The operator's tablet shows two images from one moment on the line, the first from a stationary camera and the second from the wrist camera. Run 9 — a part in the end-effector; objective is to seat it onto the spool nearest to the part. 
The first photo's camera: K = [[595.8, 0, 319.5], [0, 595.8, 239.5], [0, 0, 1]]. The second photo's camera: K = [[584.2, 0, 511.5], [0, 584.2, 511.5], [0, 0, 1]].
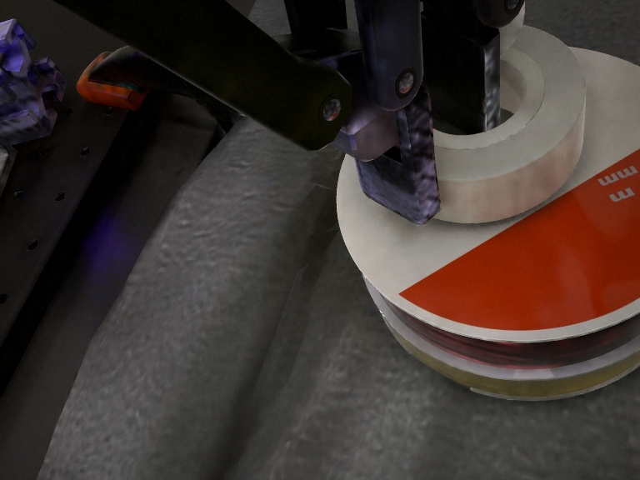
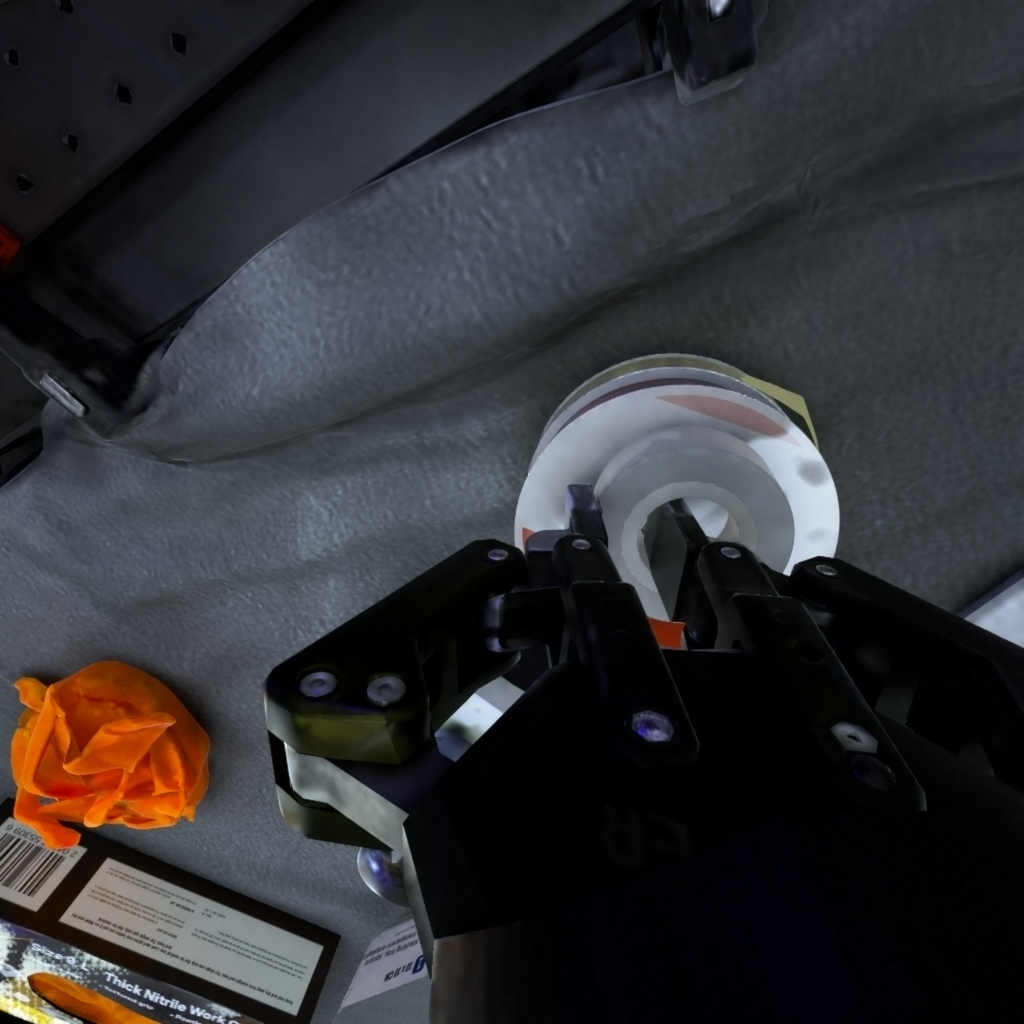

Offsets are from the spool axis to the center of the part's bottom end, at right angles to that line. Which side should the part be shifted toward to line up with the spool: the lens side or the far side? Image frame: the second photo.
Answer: the far side
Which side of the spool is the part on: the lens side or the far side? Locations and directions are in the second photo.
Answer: the lens side
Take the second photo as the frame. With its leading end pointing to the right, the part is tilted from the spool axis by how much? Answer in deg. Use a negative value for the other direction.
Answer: 1
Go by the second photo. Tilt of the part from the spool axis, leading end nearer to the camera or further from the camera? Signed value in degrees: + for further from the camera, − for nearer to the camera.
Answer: 1
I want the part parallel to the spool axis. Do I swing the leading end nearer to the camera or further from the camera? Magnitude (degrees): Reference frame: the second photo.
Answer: 1 degree nearer
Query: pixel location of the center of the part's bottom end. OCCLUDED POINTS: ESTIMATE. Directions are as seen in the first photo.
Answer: x=477, y=142
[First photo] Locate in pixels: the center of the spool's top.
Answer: x=510, y=170
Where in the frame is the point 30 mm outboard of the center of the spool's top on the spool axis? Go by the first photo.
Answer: x=506, y=90
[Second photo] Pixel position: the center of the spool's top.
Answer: x=669, y=542
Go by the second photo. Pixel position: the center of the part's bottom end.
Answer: x=681, y=512
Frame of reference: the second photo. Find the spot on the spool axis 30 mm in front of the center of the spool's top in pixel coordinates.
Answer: x=679, y=596
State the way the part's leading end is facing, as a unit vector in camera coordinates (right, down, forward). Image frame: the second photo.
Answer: [0.17, -0.43, 0.89]
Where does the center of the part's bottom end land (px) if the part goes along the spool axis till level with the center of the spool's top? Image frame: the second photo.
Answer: x=680, y=508
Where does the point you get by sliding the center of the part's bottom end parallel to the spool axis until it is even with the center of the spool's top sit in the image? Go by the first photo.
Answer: x=478, y=148
